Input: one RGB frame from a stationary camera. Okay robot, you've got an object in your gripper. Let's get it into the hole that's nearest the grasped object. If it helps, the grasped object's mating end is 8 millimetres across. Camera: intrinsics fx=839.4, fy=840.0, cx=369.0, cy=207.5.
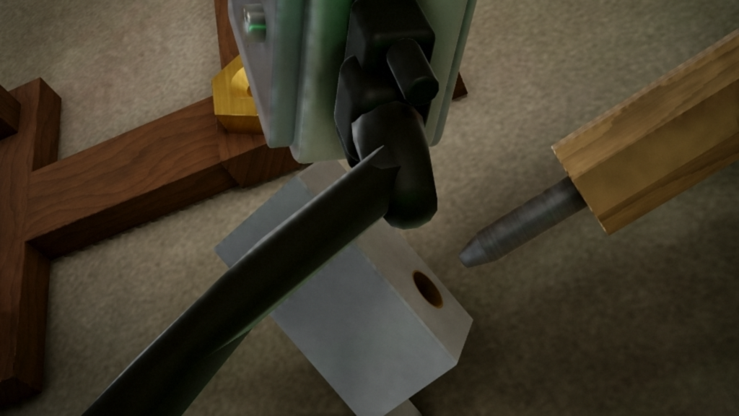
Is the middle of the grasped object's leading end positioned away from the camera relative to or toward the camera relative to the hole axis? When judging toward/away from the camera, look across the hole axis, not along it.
toward
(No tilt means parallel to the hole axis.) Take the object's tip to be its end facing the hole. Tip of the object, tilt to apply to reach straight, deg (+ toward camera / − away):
-9°
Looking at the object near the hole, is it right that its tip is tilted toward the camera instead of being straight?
Yes
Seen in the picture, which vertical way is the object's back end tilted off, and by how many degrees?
Down, 6°
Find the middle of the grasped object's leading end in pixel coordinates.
[462, 261]
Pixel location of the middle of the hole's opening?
[427, 289]
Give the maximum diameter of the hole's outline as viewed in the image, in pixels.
42 px
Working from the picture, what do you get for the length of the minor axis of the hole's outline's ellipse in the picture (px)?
15 px
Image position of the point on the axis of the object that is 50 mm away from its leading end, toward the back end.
[658, 141]
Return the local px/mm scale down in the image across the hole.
4.2
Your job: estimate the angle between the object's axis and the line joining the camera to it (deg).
80 degrees
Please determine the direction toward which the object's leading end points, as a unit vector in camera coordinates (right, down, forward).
[-0.82, 0.53, 0.23]
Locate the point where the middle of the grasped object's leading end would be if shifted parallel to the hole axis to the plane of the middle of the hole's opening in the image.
[419, 293]
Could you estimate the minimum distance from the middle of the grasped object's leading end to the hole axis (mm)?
5.7 mm
